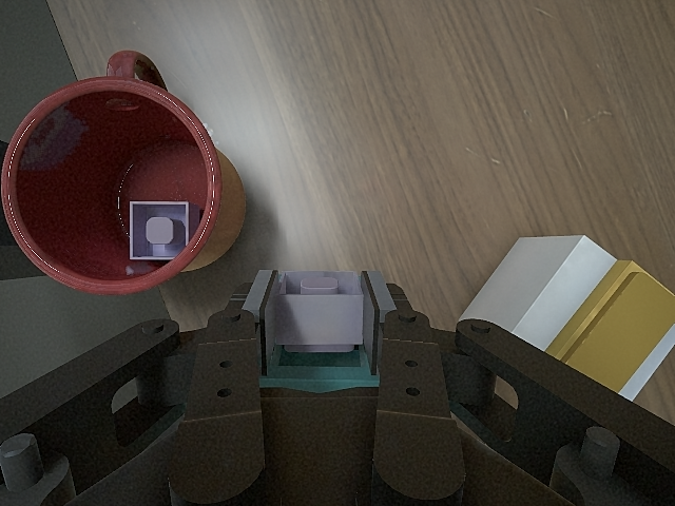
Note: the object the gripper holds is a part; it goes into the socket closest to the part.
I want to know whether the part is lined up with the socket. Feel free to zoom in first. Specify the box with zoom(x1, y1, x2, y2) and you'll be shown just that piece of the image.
zoom(250, 230, 450, 430)
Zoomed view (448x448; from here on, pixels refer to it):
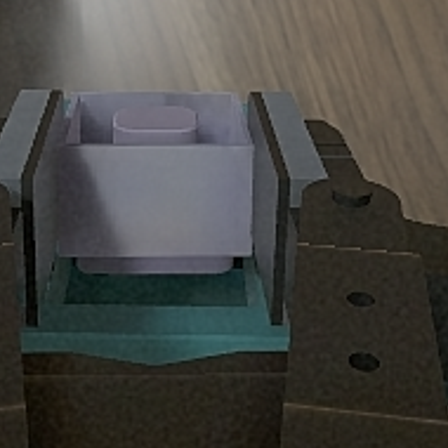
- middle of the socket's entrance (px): (156, 250)
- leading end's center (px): (155, 241)
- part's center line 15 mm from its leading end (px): (155, 163)
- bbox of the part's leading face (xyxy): [75, 211, 234, 276]
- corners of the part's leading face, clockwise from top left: (87, 212), (222, 211), (234, 274), (75, 276)
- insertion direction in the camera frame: [-0.03, 0.95, 0.30]
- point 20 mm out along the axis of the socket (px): (157, 149)
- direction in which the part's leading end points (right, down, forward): [-0.02, 0.97, 0.23]
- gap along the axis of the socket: 0.002 m
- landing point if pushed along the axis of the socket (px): (155, 251)
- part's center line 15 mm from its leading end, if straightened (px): (156, 166)
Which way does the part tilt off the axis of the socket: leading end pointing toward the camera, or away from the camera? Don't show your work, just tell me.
toward
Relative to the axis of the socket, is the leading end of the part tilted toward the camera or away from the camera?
toward
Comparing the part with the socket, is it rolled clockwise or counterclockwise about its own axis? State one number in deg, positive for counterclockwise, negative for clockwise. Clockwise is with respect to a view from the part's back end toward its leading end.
+2
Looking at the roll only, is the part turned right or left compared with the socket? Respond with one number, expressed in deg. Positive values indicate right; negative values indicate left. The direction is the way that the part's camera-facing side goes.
+2
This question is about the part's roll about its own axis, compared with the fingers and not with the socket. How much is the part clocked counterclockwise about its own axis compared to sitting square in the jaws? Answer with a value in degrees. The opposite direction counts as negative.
0
